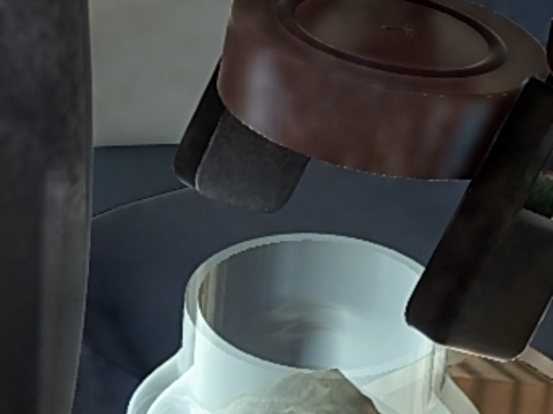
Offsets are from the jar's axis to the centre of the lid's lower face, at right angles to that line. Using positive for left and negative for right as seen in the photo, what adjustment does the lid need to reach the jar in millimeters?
+5.3 mm
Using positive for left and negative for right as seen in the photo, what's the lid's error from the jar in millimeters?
-5.3 mm
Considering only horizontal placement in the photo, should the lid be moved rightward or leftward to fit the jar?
It should be moved leftward.
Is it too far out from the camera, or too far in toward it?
Too far out from the camera, 1.9 mm.
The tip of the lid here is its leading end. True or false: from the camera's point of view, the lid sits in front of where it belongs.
False
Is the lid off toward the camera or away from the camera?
away from the camera
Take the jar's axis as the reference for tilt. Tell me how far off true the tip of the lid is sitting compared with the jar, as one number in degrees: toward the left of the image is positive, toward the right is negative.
7°
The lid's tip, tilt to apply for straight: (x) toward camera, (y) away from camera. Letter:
y
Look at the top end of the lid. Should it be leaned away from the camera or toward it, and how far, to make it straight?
Toward the camera, 8 degrees
